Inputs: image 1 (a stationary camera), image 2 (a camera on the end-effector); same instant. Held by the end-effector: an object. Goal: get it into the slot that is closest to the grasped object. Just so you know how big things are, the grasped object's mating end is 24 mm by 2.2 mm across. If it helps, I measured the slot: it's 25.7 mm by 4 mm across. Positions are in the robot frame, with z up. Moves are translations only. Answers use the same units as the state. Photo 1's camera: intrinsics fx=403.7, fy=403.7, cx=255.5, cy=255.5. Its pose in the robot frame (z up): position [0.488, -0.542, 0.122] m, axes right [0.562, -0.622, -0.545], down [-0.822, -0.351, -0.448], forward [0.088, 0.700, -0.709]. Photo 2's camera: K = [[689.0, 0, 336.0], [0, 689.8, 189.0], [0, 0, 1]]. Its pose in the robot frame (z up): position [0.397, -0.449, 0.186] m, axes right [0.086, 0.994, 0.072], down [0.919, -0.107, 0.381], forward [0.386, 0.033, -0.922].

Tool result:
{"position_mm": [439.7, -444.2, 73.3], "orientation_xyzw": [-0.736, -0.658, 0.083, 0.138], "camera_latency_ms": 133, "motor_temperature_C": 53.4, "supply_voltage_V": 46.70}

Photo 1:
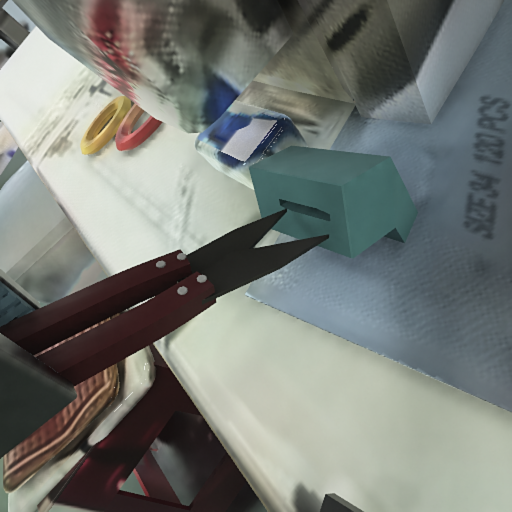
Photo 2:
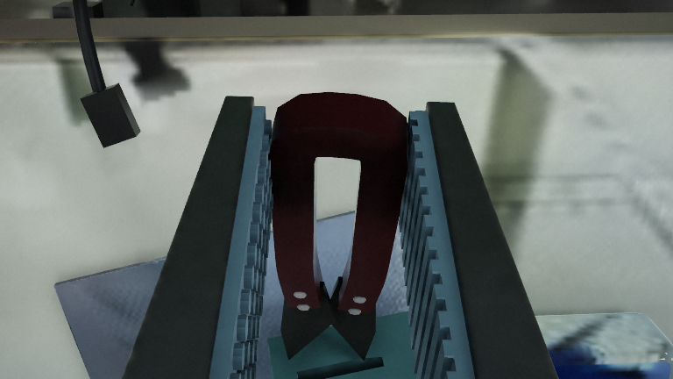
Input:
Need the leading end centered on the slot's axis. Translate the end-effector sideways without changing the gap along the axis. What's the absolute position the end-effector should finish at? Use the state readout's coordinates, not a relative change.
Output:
[441.2, -440.5, 75.8]
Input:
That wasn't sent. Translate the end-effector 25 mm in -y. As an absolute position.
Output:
[439.7, -469.2, 73.3]
